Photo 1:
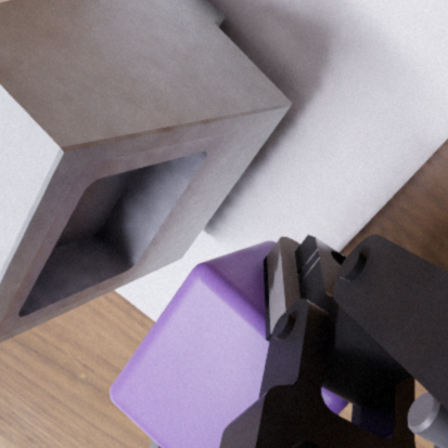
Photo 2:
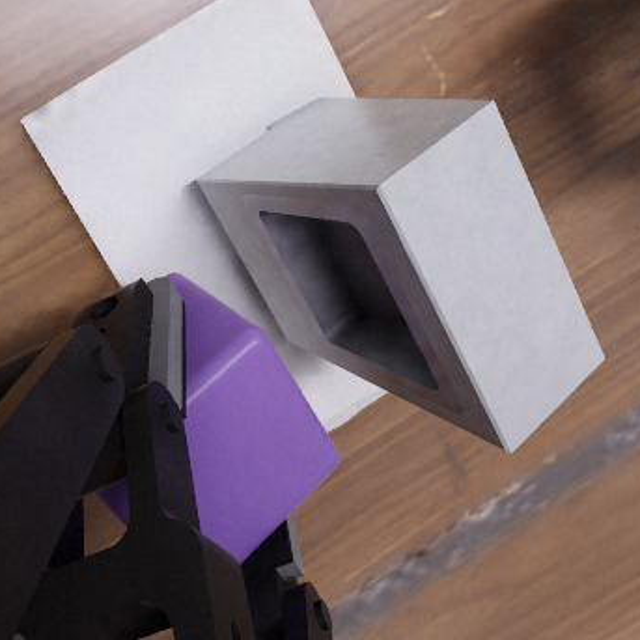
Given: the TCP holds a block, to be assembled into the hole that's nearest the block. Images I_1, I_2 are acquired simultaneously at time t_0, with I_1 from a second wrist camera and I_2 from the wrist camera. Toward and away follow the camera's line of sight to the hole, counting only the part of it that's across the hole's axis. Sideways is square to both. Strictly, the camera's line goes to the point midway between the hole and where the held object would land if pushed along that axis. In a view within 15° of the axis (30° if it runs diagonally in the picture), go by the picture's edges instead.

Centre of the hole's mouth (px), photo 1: (115, 232)
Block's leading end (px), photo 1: (190, 311)
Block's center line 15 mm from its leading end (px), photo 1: (236, 353)
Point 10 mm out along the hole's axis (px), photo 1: (144, 262)
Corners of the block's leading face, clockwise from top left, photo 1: (195, 259), (270, 235), (186, 347), (101, 395)
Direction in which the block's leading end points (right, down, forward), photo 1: [-0.74, -0.67, 0.07]
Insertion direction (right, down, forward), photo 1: [-0.69, -0.72, 0.03]
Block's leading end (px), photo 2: (255, 356)
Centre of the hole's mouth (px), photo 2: (339, 292)
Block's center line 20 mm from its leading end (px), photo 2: (188, 416)
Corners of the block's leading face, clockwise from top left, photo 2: (175, 265), (265, 326), (347, 460), (248, 376)
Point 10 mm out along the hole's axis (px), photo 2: (308, 317)
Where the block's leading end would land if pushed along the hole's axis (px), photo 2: (337, 291)
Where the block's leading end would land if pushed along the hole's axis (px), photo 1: (116, 233)
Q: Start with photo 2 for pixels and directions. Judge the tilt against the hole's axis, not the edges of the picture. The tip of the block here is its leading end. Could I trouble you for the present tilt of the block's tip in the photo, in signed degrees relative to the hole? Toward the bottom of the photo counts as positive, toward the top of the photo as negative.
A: -3°
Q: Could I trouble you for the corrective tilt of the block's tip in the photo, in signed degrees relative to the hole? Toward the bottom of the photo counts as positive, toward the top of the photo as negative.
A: +3°
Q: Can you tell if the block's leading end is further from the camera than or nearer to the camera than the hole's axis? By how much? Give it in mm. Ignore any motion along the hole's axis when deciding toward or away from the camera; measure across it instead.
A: 0 mm
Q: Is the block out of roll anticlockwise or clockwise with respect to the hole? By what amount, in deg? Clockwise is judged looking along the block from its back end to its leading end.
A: 10° clockwise
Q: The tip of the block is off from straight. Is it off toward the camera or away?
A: toward
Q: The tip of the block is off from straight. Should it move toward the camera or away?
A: away
